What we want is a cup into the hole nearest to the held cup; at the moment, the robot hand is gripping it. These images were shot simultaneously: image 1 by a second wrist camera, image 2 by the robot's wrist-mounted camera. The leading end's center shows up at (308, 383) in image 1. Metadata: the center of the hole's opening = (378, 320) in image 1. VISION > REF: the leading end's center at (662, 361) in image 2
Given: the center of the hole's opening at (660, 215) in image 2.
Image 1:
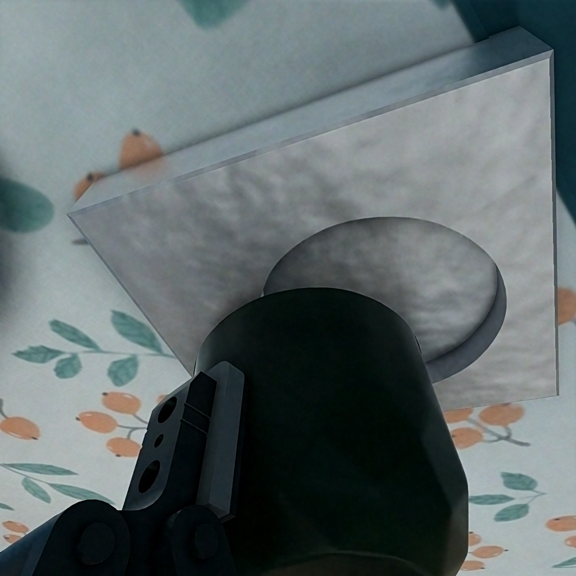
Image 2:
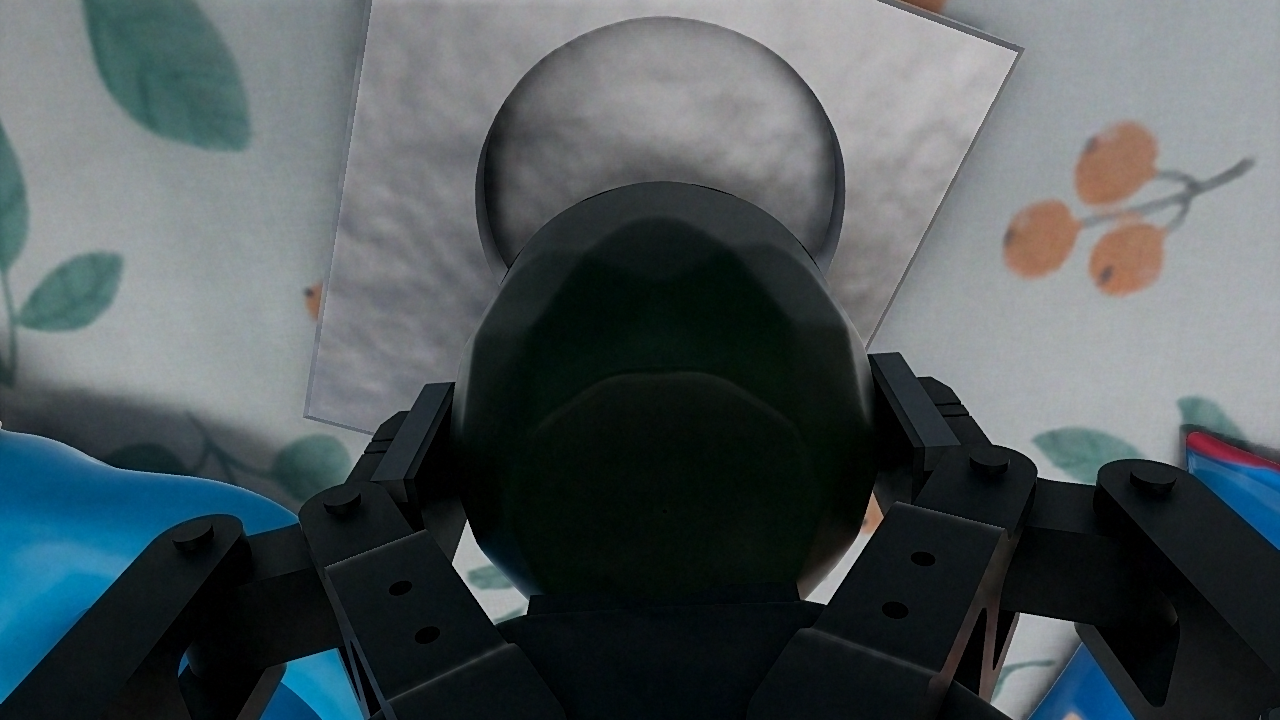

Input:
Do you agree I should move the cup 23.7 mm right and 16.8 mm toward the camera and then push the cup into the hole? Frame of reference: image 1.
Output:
No. Swing the cup's rear end 8 deg left and 7 deg away from the camera, pivoting on its leading end. Then make that move, and guide it straight in.
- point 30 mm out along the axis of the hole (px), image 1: (385, 393)
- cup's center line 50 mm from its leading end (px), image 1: (326, 525)
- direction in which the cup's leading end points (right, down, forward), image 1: [-0.05, -0.54, 0.84]
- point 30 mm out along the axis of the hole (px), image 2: (662, 269)
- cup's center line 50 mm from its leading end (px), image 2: (663, 458)
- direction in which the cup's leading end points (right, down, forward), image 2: [0.03, -0.32, 0.95]
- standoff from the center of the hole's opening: 13.7 mm
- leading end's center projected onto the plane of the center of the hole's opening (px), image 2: (662, 333)
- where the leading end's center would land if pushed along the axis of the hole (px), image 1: (310, 353)
